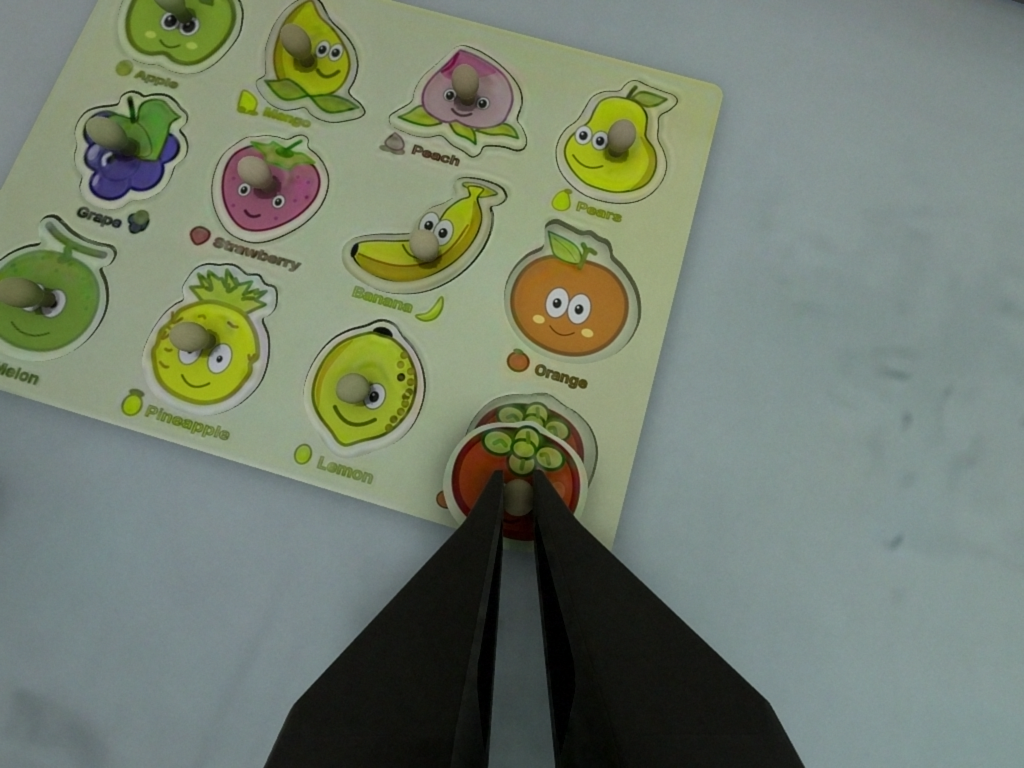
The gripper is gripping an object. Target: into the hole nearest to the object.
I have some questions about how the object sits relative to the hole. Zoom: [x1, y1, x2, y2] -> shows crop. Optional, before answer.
[410, 330, 710, 630]
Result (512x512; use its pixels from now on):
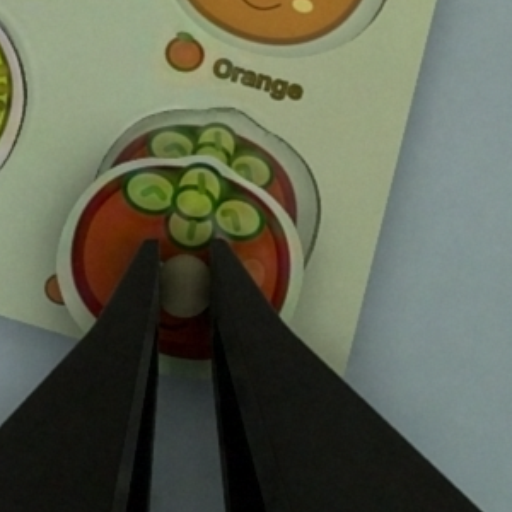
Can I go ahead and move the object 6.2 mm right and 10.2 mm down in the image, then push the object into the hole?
No. That move goes the wrong way. Shift the object 6.2 mm right and 10.2 mm up in the image. Then slide it straight in.
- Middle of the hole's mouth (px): [205, 210]
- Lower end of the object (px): [179, 259]
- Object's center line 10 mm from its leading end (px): [180, 269]
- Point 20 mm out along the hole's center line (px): [212, 221]
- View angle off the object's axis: 11°
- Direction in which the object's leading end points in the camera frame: [0.00, 0.11, 0.99]
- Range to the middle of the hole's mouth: 12.7 cm
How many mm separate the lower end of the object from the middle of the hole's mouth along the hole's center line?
Can't tell exactly when looking along the axis: about 1 to 14 mm. A side view would help.
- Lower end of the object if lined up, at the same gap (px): [207, 212]
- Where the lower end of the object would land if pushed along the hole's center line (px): [179, 254]
